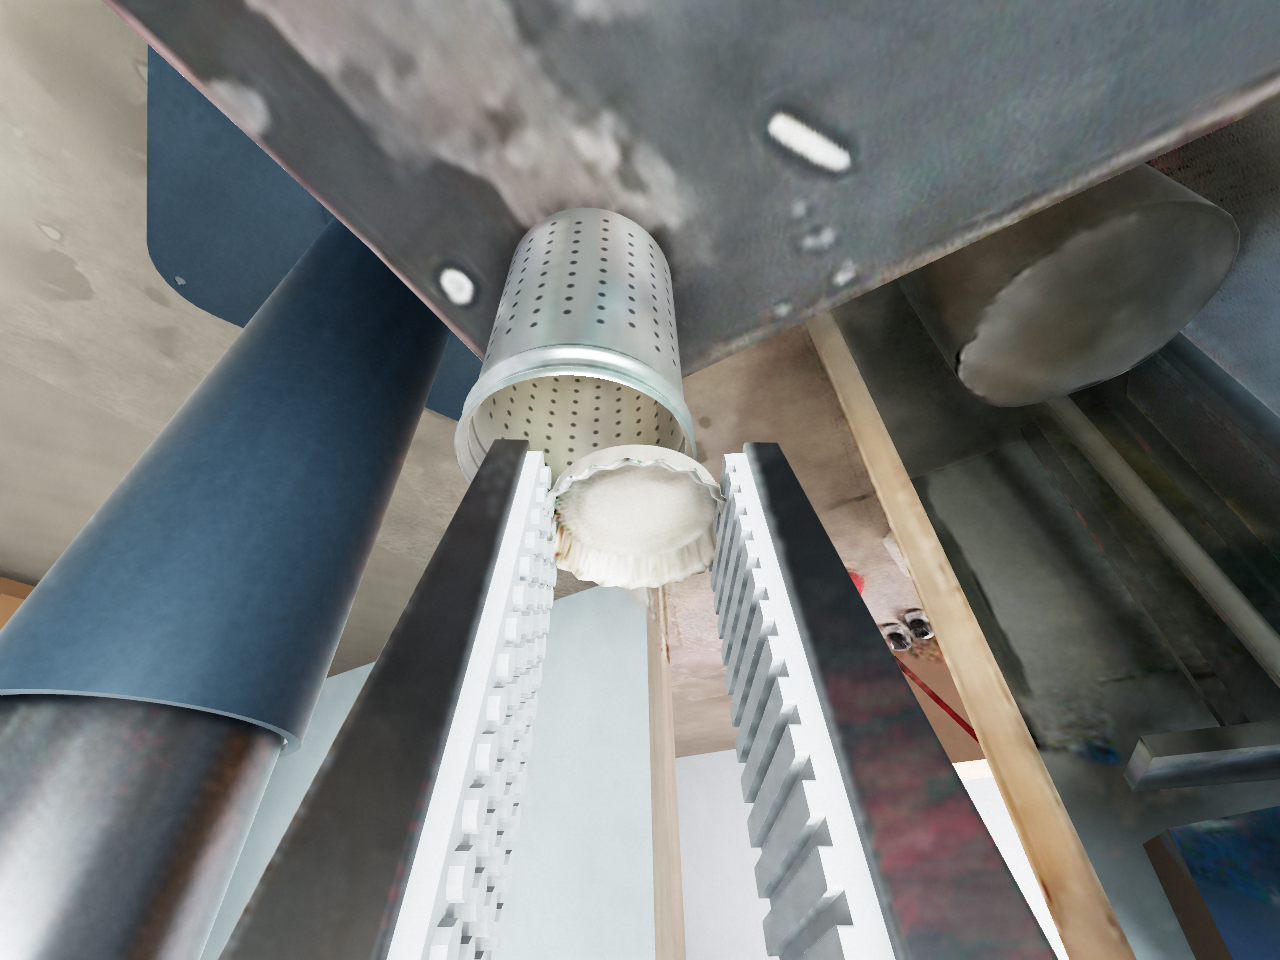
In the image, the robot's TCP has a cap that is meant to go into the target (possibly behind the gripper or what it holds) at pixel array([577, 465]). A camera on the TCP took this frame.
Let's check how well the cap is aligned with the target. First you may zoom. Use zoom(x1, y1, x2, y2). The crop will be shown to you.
zoom(360, 160, 900, 700)
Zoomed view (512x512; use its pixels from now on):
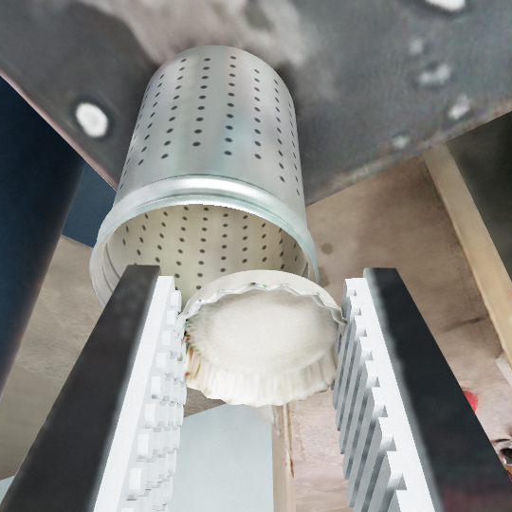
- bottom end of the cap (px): (261, 325)
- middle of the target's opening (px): (206, 289)
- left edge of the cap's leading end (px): (179, 321)
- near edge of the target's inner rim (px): (203, 203)
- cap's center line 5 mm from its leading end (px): (261, 349)
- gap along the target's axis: 7 mm
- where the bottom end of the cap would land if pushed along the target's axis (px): (260, 289)
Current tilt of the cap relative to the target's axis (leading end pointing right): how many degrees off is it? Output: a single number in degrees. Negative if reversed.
1
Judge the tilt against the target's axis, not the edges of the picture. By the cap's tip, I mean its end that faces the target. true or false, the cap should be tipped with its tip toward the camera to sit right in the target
true
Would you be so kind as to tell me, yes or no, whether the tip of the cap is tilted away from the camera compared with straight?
Yes
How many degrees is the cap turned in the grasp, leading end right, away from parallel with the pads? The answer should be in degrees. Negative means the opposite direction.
0
